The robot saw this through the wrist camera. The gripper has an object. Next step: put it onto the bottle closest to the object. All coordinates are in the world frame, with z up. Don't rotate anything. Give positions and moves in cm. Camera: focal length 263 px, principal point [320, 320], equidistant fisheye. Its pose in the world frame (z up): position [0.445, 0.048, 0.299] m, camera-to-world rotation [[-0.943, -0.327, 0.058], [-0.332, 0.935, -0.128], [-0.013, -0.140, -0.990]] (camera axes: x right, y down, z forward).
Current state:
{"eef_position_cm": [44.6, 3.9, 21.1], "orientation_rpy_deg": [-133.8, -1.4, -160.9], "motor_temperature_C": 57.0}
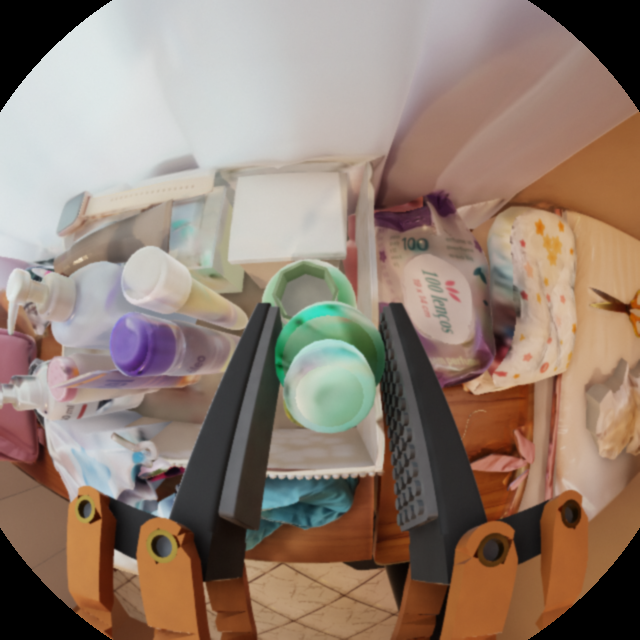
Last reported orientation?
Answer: [-133.8, -1.4, -160.9]
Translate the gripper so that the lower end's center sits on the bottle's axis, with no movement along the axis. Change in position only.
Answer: [1.7, -1.9, 0.0]
